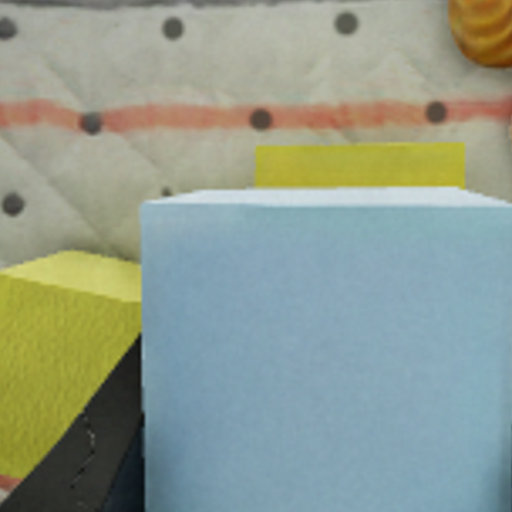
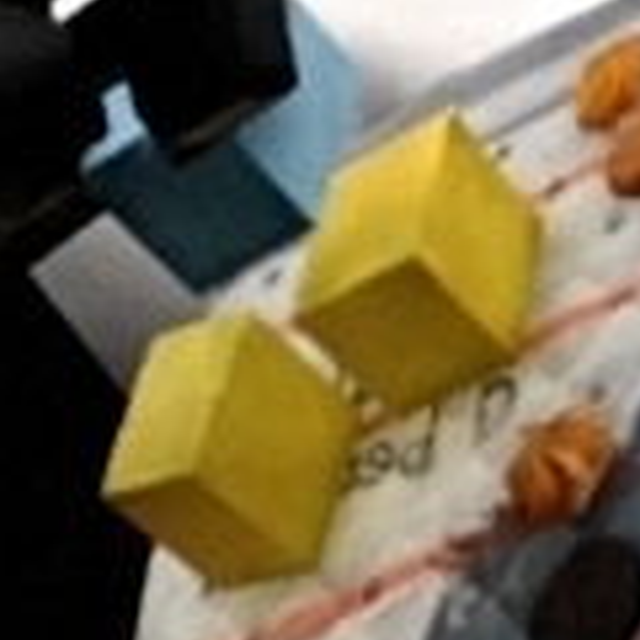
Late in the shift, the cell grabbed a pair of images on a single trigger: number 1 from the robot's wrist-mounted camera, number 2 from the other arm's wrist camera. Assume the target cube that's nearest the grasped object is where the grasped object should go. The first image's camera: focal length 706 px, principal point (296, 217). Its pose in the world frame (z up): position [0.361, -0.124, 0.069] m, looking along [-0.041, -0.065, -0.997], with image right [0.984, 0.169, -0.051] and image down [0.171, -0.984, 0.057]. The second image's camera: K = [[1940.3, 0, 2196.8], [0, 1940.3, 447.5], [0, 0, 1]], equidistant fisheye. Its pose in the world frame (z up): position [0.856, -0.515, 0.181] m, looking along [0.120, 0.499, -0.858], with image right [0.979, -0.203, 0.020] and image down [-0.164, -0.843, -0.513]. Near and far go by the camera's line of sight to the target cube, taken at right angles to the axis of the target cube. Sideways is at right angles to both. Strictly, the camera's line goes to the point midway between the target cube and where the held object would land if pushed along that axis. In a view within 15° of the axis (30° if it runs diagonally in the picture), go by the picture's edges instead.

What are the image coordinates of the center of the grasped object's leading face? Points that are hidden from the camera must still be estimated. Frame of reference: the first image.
(329, 313)
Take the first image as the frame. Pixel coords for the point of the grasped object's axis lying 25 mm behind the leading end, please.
(328, 339)
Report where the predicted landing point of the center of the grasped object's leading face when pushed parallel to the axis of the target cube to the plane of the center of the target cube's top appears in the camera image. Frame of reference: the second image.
(343, 252)
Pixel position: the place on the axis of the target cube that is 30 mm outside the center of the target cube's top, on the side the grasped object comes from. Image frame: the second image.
(312, 153)
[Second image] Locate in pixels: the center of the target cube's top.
(368, 212)
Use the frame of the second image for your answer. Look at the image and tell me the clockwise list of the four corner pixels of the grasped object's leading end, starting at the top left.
(239, 147), (364, 73), (323, 227), (196, 301)
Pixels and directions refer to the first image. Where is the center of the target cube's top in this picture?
(358, 247)
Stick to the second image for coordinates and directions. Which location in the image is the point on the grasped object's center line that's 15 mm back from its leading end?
(249, 155)
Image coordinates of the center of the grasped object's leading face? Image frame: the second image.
(279, 185)
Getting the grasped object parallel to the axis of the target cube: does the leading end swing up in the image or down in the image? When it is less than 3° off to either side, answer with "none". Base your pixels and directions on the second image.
none
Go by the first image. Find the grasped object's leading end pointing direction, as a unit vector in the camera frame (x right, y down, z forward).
[0.05, -0.08, 1.00]
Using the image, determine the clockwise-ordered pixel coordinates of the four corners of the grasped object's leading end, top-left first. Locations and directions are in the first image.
(203, 188), (457, 187), (454, 437), (207, 433)
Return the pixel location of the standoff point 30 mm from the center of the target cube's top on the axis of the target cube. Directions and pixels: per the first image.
(362, 260)
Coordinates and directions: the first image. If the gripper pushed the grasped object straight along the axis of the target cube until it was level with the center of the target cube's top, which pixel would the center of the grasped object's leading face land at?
(330, 290)
